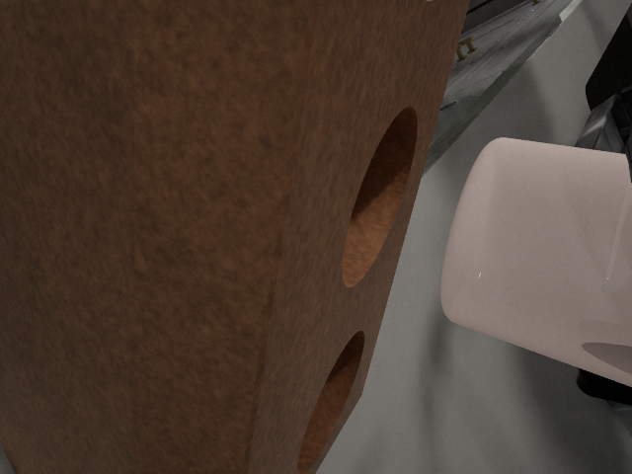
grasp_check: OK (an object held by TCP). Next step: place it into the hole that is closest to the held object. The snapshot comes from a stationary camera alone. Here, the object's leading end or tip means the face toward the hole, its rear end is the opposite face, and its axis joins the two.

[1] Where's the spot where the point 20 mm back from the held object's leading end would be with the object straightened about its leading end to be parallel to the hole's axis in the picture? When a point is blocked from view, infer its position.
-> (555,258)

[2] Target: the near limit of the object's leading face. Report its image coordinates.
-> (449,223)

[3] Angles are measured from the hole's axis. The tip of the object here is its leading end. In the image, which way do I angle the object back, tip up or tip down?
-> Tip up

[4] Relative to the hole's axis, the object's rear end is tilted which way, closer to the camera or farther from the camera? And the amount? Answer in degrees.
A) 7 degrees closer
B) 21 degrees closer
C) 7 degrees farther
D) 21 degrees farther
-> A

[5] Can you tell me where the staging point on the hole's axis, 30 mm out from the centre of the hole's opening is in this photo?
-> (502,240)

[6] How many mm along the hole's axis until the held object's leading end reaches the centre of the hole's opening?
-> 22.0 mm

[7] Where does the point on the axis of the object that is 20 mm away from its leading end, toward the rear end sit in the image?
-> (557,250)

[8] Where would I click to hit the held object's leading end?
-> (468,228)

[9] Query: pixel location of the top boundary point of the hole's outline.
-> (414,109)

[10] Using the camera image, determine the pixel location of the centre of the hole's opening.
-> (382,199)

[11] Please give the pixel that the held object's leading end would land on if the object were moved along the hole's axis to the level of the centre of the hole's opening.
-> (382,198)

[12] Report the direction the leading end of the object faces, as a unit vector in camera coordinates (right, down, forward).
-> [-0.87, -0.25, 0.42]

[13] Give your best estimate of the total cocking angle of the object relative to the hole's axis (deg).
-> 8
